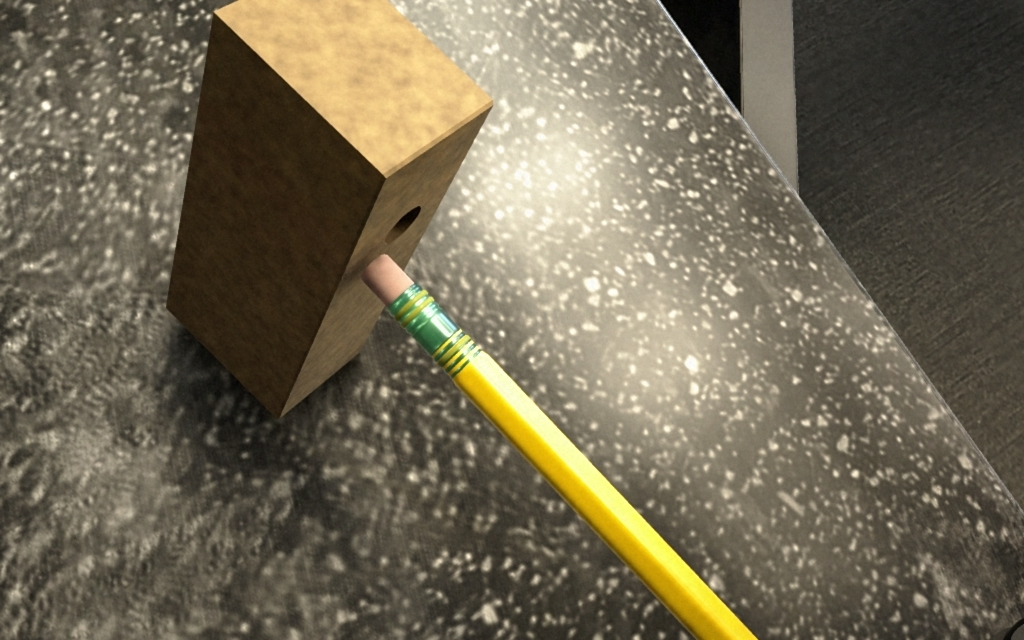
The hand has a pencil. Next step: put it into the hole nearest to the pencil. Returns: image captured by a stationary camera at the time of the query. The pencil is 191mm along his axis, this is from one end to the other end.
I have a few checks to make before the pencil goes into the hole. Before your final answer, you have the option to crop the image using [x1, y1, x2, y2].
[220, 150, 490, 420]
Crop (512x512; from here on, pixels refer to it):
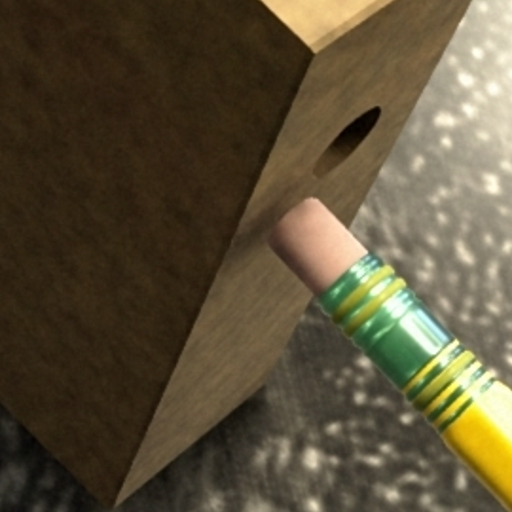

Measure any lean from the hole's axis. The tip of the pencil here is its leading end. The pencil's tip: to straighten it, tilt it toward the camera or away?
Away, by 4°.

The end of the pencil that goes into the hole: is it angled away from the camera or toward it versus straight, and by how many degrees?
Toward the camera, 4°

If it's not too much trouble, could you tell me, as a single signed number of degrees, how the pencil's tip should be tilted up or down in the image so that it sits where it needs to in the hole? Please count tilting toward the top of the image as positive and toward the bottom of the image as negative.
-2°

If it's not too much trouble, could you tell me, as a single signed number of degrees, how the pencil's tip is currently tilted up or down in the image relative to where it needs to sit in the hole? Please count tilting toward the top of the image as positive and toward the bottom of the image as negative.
+2°

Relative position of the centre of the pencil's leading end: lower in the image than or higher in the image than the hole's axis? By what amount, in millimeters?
lower, 8.6 mm

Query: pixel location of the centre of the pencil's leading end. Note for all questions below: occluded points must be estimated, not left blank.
x=288, y=217

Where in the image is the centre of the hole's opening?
x=346, y=142

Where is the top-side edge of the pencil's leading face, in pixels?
x=313, y=194

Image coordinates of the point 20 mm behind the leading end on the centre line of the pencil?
x=439, y=377

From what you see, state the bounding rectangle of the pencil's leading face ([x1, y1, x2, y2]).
[262, 193, 313, 241]

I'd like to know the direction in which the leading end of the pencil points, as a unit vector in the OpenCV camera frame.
[-0.69, -0.73, 0.01]

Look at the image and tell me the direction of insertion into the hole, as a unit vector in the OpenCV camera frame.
[-0.72, -0.69, 0.08]

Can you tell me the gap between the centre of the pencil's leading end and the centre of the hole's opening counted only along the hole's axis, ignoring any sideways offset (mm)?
1.5 mm

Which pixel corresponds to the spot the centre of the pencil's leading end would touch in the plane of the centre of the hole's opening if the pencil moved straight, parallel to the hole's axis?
x=276, y=206

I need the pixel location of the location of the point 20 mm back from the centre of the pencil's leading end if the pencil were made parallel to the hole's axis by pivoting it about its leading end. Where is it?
x=445, y=370
